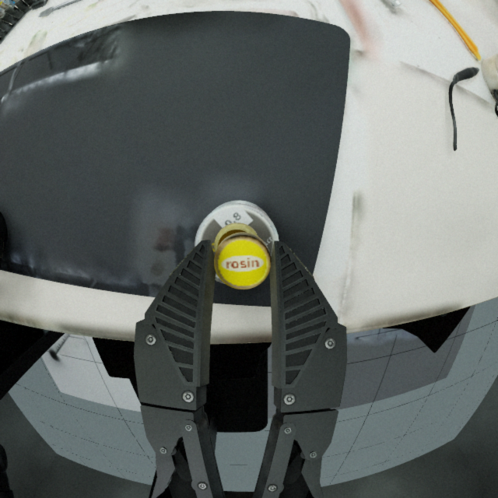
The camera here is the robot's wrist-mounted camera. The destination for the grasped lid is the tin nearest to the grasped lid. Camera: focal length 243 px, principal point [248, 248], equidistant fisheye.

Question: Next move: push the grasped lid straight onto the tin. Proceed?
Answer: Not yet. Move the grasped lid 4.0 mm to the left and 0.6 mm toward the top of the picture. Then slide it straight on.
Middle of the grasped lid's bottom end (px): [242, 259]
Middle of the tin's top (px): [236, 248]
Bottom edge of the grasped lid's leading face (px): [243, 284]
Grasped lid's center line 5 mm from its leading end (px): [242, 262]
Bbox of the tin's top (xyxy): [215, 227, 258, 269]
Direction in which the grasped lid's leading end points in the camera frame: [0.00, -0.26, 0.96]
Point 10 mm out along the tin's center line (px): [236, 253]
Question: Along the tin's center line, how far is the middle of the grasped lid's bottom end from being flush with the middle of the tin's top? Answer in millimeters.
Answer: Unclear from nearly end-on: about 10 to 26 mm. A side view would help.
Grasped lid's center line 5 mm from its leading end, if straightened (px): [242, 262]
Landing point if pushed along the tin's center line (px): [243, 249]
